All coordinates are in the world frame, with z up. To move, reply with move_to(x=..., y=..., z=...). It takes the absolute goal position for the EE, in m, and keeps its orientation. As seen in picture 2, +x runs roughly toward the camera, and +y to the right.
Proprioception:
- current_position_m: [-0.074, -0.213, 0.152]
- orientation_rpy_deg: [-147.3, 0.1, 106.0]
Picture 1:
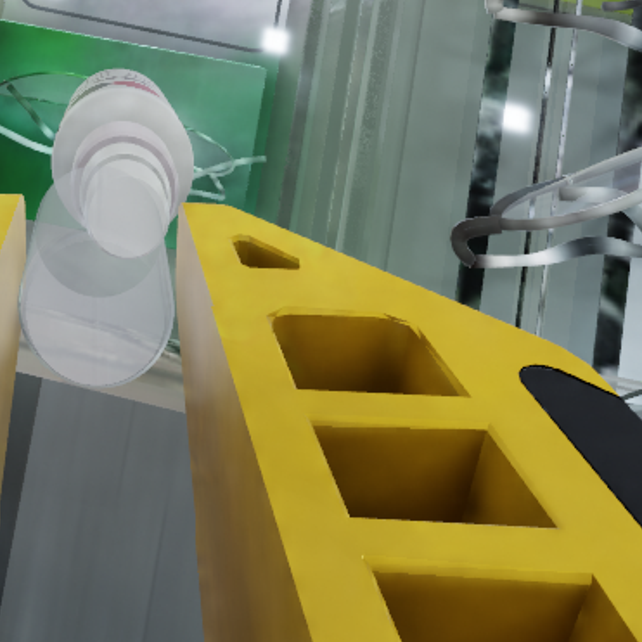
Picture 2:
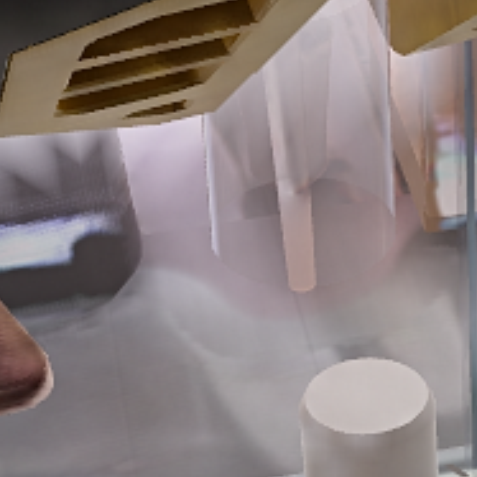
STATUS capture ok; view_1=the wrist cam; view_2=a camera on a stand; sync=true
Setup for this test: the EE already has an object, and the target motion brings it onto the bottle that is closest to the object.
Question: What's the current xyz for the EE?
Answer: [-0.074, -0.213, 0.152]
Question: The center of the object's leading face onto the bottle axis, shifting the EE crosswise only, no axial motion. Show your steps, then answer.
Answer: Now at [-0.074, -0.213, 0.152]
Move by [0.001, 0.005, 0.000]
x: -0.074 + 0.001 = -0.073
y: -0.213 + 0.005 = -0.208
z: 0.152 + 0.000 = 0.152
=> move_to(x=-0.073, y=-0.208, z=0.152)
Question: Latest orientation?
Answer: [-147.3, 0.1, 106.0]
